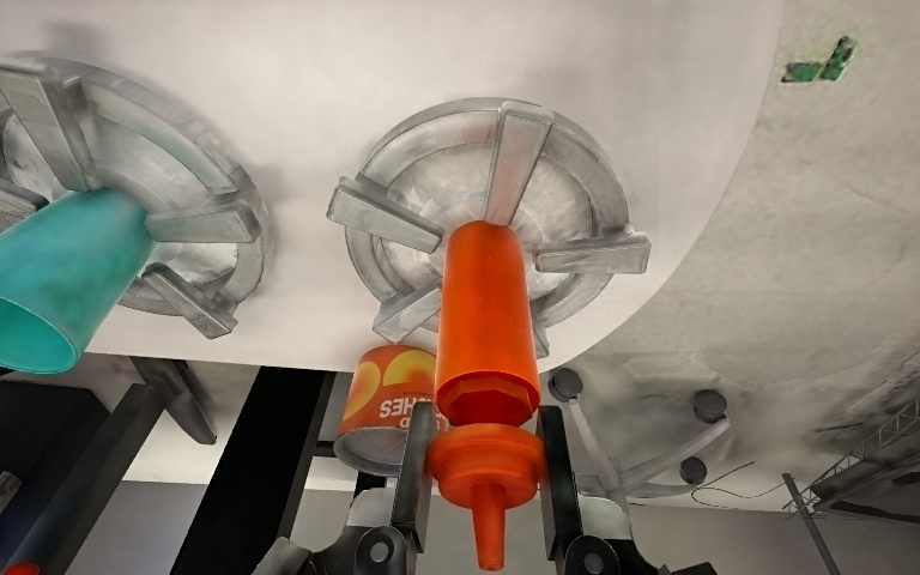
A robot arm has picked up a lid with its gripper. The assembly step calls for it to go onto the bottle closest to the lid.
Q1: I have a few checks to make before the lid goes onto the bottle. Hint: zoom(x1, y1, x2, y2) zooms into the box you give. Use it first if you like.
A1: zoom(390, 315, 650, 575)
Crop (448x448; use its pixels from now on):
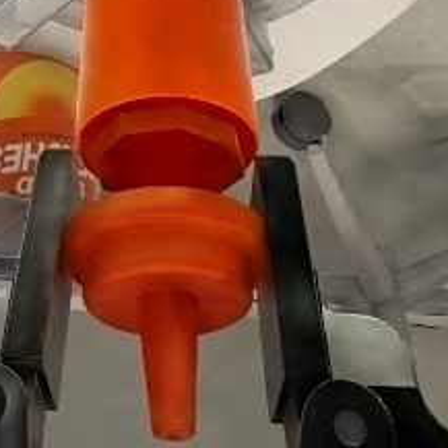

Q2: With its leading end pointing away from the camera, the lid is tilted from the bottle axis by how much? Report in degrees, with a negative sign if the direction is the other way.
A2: -1

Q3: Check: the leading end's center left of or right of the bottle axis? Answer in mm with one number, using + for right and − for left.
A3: 0

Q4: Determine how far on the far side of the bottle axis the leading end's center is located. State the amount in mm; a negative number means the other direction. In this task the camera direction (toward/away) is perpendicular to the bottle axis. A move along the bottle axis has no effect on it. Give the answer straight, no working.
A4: 0

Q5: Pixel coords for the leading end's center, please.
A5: (166, 235)

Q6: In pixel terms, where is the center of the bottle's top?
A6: (166, 168)

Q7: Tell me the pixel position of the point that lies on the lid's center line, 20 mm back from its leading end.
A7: (166, 359)

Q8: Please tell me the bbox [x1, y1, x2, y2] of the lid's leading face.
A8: [65, 184, 267, 277]

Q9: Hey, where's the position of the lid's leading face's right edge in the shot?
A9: (268, 237)

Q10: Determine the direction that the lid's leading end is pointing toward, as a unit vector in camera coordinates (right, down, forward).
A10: [0.04, -0.69, 0.72]

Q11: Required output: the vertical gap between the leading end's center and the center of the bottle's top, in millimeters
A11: 13 mm

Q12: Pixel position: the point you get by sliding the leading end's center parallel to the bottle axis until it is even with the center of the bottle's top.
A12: (165, 169)

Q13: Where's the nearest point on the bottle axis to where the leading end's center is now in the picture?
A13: (166, 234)
